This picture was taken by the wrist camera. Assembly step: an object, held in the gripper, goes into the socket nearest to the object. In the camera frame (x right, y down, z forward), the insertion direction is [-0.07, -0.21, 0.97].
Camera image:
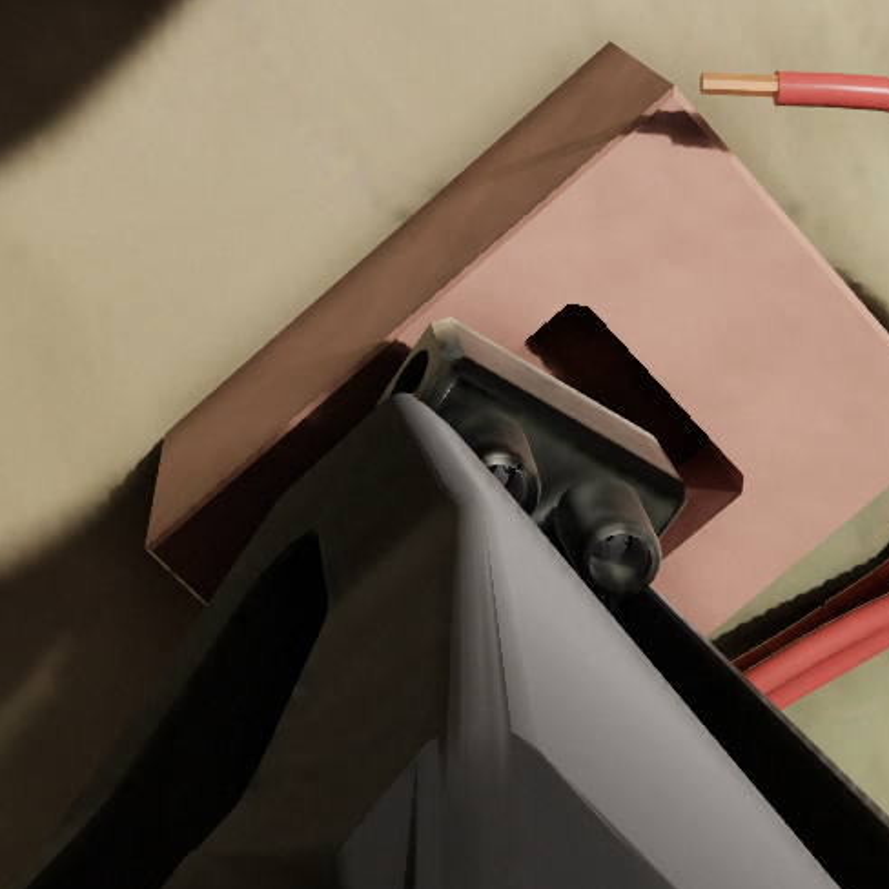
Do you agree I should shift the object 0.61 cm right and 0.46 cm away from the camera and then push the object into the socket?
Not yet. Turn the object 16 degrees clockwise, as seen from its back end. Then make that move, and push it straight in.

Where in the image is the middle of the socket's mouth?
[515, 520]

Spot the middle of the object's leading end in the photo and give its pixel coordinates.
[440, 533]

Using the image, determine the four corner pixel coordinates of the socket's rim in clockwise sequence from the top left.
[275, 556], [578, 295], [752, 485], [456, 731]

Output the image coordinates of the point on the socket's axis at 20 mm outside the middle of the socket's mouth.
[562, 658]

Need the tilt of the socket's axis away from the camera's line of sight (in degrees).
29

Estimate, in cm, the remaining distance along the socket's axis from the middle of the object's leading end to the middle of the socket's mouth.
0.69 cm

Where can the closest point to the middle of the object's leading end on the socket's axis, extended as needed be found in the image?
[529, 562]

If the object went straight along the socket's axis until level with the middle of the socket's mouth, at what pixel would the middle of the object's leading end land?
[430, 492]
